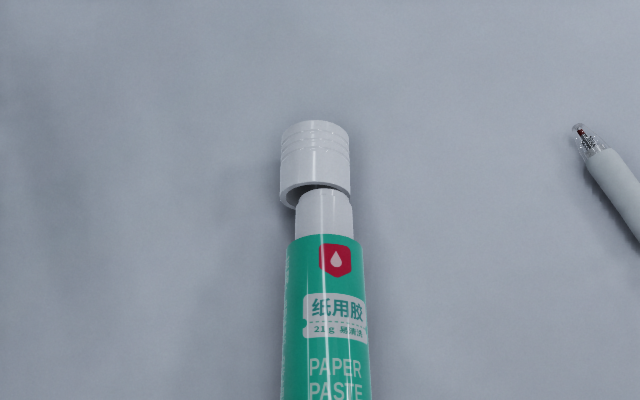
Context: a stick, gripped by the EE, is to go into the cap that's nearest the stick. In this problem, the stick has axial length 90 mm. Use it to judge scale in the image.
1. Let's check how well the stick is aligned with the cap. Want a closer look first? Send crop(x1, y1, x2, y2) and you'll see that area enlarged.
crop(110, 70, 440, 400)
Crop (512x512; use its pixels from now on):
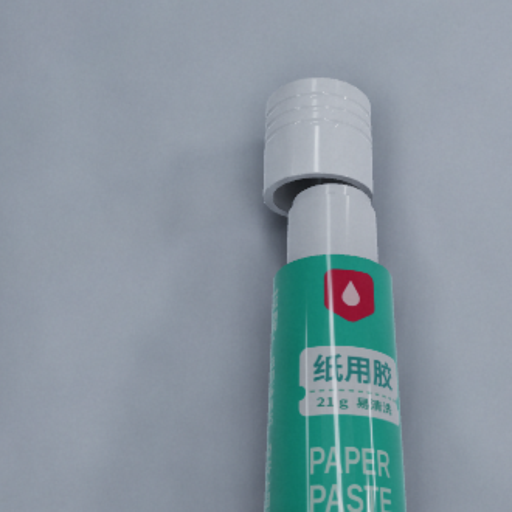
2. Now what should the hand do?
Swing the stick's back end 6.8 degrees further from the camera, pivoting on its leading end. Shift the stick 3.1 mm to the left and 2.0 mm further from the camera. Then guide it straight in.
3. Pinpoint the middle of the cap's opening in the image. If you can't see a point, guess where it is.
(318, 199)
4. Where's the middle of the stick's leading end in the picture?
(331, 205)
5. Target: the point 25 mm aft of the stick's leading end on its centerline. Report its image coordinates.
(332, 307)
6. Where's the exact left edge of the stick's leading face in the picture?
(292, 205)
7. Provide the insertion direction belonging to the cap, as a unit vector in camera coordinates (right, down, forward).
[0.00, -0.90, 0.44]
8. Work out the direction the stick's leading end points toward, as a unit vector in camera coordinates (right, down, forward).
[-0.01, -0.84, 0.54]
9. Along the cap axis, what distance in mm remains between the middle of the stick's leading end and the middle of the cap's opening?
2.5 mm
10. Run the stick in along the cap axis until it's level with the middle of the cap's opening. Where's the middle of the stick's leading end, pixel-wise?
(331, 195)
